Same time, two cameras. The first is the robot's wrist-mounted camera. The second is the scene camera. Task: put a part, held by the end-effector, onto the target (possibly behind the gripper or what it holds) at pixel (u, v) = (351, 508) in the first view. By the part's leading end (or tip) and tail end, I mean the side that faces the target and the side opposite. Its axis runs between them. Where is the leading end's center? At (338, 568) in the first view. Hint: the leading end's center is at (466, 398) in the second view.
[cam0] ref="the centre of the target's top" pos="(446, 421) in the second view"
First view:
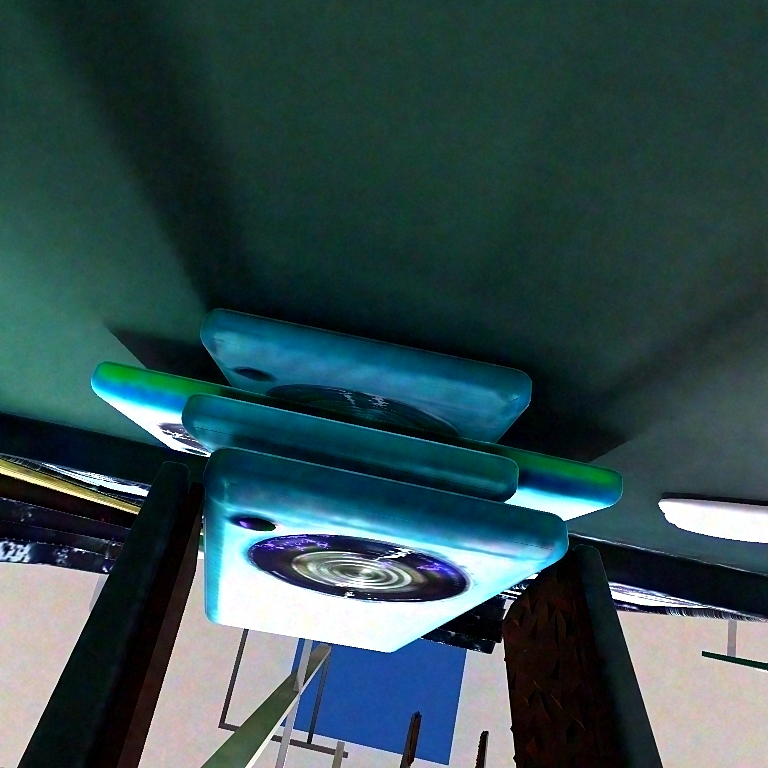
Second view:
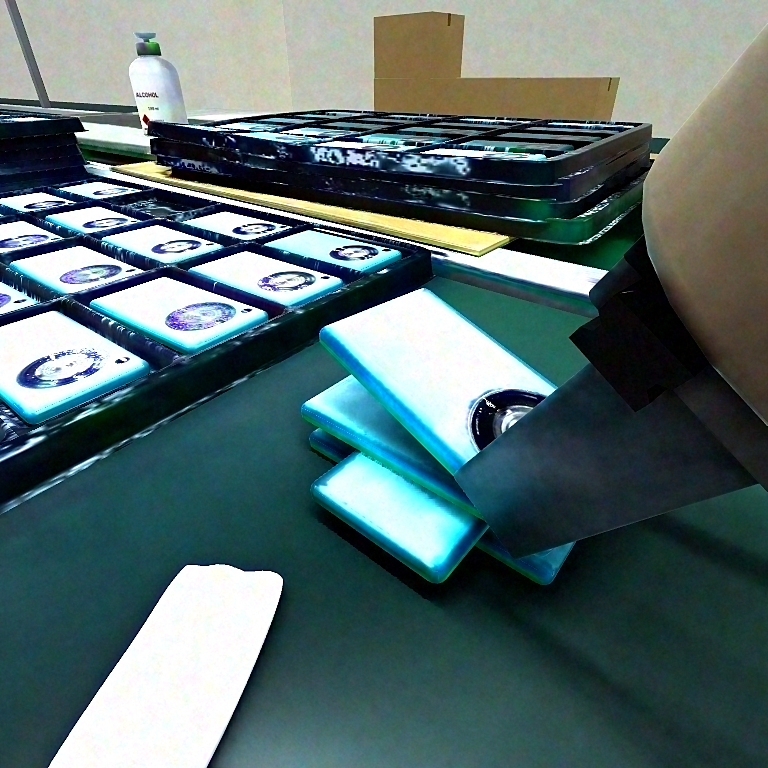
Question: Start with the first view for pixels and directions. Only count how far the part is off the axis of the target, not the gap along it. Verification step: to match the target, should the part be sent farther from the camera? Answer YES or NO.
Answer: YES
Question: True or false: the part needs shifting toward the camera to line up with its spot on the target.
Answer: False
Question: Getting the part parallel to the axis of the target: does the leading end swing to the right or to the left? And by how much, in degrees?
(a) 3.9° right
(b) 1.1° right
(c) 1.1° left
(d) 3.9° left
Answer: a
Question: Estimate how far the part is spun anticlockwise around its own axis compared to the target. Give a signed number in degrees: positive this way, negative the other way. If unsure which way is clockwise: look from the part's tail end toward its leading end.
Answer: -10.1
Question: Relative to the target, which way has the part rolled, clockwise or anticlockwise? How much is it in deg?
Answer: 10.1° clockwise
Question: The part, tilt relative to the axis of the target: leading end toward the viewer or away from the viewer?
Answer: Away
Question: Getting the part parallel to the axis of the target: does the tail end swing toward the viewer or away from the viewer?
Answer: Away
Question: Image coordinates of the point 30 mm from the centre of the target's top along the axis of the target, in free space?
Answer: (320, 643)
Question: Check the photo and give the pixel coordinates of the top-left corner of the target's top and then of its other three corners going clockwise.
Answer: (177, 433), (511, 505), (440, 546), (272, 509)
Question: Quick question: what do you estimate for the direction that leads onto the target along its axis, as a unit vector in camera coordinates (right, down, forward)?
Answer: [0.21, -0.93, 0.30]
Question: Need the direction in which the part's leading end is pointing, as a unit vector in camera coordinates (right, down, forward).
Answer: [0.12, -0.84, 0.53]
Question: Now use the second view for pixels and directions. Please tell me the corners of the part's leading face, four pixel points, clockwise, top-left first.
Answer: (315, 340), (422, 296), (639, 465), (538, 564)
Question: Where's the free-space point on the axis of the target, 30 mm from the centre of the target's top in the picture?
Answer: (452, 351)
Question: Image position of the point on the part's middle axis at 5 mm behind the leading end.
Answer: (470, 388)
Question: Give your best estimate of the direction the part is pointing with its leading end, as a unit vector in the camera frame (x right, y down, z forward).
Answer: [-0.13, 0.69, 0.71]
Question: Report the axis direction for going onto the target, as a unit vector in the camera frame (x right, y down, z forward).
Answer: [0.01, 0.84, 0.55]
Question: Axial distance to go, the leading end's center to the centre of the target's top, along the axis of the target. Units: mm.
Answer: 13.9 mm
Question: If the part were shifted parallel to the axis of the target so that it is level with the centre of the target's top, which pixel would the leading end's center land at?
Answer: (463, 429)
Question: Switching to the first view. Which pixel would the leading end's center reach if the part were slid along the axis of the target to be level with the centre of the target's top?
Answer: (352, 504)
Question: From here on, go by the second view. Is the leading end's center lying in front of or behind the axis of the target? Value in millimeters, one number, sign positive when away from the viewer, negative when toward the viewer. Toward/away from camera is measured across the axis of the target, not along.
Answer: -4.2
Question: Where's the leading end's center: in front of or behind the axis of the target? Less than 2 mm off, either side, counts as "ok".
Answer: In front
